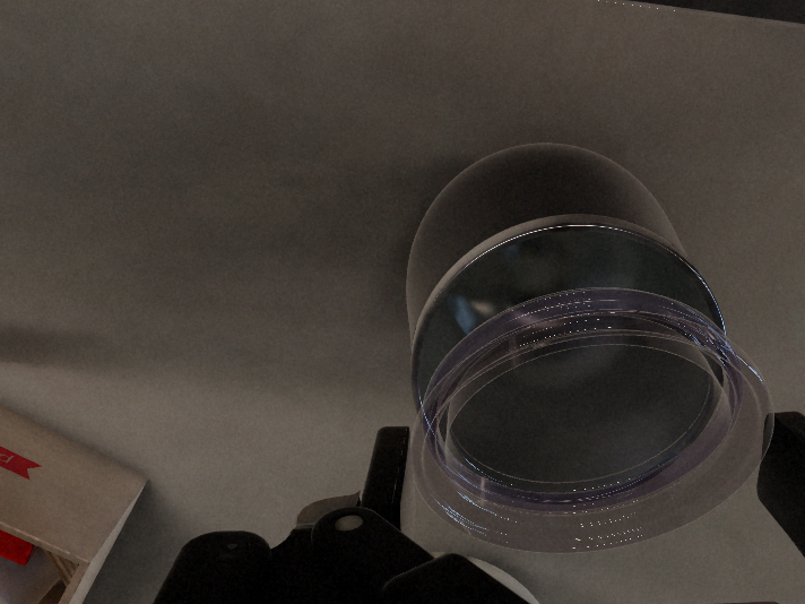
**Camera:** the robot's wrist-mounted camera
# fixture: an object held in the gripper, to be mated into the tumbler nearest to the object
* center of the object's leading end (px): (575, 403)
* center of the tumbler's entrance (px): (567, 379)
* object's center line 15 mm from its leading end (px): (586, 453)
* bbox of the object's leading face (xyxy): [429, 285, 727, 490]
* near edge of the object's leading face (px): (540, 294)
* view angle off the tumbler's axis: 28 deg
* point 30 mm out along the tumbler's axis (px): (585, 442)
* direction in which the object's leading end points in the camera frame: [-0.02, -0.73, 0.68]
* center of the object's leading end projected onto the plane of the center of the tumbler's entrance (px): (568, 379)
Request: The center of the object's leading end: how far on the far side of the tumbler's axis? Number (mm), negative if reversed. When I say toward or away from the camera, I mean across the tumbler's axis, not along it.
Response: 0
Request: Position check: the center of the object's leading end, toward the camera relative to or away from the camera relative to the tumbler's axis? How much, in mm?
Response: 0 mm
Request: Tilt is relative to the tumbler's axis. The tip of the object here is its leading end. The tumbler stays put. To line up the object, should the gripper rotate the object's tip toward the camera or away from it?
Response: Rotate the tip 18° away from the camera.
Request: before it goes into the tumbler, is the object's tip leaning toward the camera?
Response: yes
